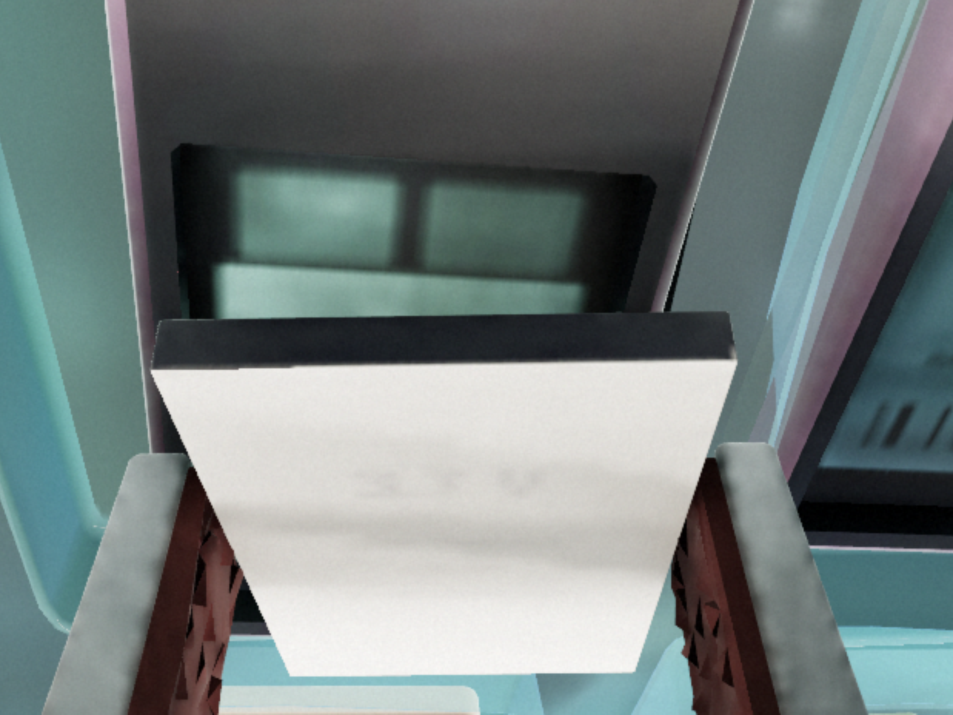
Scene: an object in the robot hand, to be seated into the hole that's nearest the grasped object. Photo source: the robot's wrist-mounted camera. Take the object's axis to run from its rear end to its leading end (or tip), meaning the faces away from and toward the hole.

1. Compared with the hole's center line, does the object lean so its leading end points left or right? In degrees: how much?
Right, 3.1 deg
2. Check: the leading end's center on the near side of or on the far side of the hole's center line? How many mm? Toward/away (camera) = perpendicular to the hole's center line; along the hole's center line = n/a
Near side, 1.9 mm
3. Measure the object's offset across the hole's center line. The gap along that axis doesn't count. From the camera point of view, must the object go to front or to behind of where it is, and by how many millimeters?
To behind, 1.9 mm
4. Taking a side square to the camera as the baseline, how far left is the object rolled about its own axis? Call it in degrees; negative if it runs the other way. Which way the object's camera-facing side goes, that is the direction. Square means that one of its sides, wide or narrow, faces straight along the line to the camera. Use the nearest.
1.4
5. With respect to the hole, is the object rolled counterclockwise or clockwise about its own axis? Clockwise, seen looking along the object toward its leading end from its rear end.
Counterclockwise
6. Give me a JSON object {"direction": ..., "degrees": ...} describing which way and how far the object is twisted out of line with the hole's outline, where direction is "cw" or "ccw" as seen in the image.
{"direction": "ccw", "degrees": 8.3}
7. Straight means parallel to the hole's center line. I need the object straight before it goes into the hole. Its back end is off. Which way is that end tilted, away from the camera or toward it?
Away from the camera.
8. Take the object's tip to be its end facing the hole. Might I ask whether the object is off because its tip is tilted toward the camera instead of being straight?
Yes
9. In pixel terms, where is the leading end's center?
(455, 517)
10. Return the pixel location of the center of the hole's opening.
(393, 434)
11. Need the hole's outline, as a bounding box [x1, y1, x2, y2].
[167, 137, 665, 628]
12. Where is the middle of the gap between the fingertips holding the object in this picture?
(454, 518)
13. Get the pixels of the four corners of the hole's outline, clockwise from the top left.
(167, 137), (665, 173), (541, 628), (198, 622)
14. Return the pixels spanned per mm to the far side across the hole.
6.6
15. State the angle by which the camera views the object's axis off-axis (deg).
64.1 deg
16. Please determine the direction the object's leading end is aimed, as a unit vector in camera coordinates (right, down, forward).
[-0.01, -0.82, 0.57]
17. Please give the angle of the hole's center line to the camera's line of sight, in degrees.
45.2 deg
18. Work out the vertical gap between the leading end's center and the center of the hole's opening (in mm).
13.6 mm
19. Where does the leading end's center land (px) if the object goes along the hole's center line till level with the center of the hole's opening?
(448, 419)
